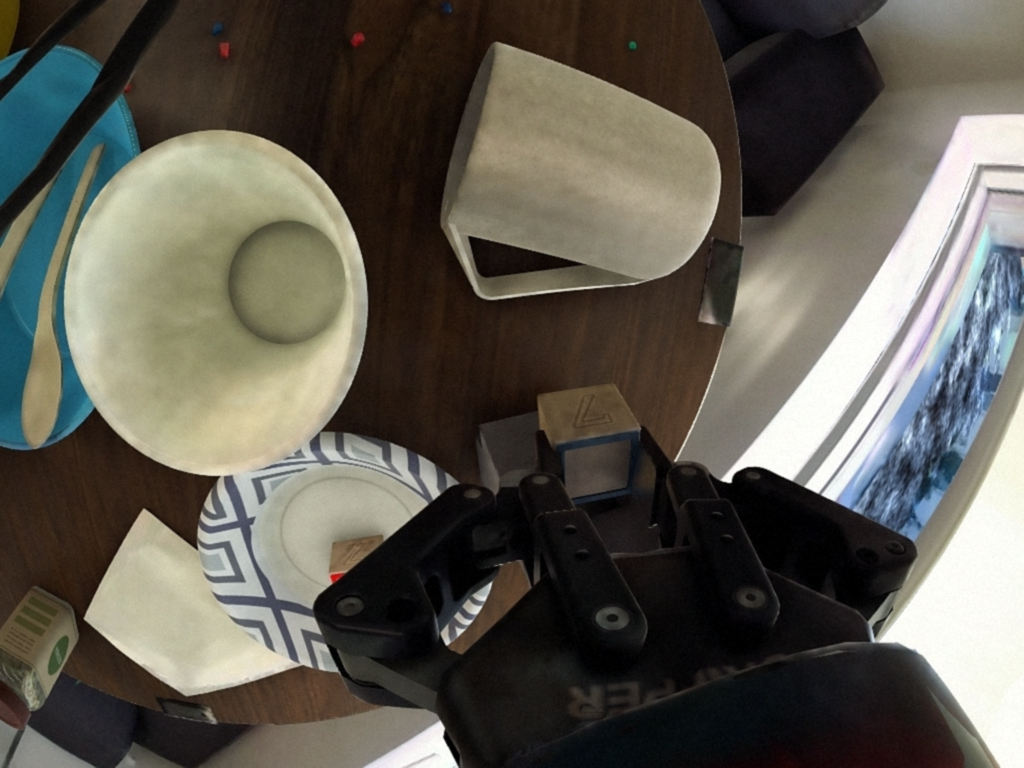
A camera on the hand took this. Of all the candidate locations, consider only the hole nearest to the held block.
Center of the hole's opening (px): [577, 486]
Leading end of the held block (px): [586, 474]
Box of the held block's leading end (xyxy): [540, 444, 636, 509]
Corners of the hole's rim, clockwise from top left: [525, 470], [598, 451], [633, 502], [552, 528]
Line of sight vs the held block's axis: 47 degrees
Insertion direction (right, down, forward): [0.08, 0.84, 0.54]
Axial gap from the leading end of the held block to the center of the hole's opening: 7.1 mm
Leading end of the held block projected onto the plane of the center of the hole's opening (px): [585, 487]
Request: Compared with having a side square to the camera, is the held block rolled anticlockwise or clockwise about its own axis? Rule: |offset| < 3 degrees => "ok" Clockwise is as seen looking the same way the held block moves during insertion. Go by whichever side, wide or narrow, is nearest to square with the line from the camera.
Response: Anticlockwise
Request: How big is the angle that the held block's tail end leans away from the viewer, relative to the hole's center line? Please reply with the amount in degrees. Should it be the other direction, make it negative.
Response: 1
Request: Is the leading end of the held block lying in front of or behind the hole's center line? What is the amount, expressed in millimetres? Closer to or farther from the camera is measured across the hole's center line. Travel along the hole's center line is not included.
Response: 0.4 mm in front
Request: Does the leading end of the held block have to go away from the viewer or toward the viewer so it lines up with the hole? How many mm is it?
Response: 0.4 mm away
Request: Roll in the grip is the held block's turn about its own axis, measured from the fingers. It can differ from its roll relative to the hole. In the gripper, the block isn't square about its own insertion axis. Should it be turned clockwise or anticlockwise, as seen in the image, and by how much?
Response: clockwise, 7°
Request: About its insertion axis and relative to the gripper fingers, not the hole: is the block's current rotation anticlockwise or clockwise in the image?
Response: anticlockwise
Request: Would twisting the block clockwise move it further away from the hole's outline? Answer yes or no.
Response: Yes
